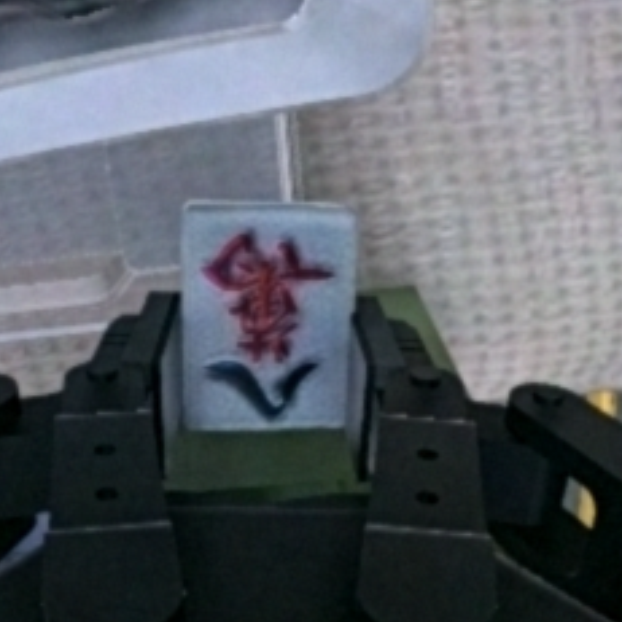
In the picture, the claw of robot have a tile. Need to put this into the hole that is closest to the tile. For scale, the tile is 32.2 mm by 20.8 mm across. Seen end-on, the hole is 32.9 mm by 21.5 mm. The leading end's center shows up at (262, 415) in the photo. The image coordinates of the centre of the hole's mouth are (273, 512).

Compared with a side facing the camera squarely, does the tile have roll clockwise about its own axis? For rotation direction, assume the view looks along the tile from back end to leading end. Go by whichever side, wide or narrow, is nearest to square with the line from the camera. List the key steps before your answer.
Across its leading end, its midline runs from (182, 416) to (339, 414)
Square to the camera, that would run from (182, 413) to (341, 416)
So it's rolled about 7° counterclockwise
Answer: No
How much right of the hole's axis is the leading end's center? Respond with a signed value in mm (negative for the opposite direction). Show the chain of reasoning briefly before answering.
Leading end at (262, 415), hole at (273, 512)
Gap along the axis ≈ 24.1 mm
Pushed straight in, it lands at (274, 512)
Its miss has a component of 0.7 px right
Scale that way ≈ 4.63 px/mm
Offset = 0.7 / 4.63 = 0.2 mm
Answer: 0.2
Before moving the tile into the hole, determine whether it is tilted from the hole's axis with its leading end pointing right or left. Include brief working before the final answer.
Leading end at (262, 415)
30 mm back along its center line: (265, 266)
If it were straight, that would be at (245, 274)
The difference has a component of 20.7 px right
At about 5.26 px/mm, that's 20.7 / 5.26 = 3.9 mm
Its back end leans asin(3.9 / 30) = 7° that way, so its leading end points left
Answer: Left
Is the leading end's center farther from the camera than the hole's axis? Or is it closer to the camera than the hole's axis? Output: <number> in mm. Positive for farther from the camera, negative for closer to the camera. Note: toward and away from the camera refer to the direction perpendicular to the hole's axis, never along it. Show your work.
Leading end at (262, 415), hole at (273, 512)
Gap along the axis ≈ 24.1 mm
Pushed straight in, it lands at (274, 512)
Its miss has a component of 0.1 px farther from the camera
Scale that way ≈ 2.68 px/mm
Offset = 0.1 / 2.68 = 0.0 mm
Answer: 0.0
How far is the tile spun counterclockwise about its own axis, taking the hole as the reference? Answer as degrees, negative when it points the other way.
7
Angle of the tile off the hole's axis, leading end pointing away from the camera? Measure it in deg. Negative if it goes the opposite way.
-11
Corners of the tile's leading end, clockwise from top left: (181, 402), (329, 400), (350, 429), (183, 432)
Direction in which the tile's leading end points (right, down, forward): [-0.03, 0.98, 0.19]
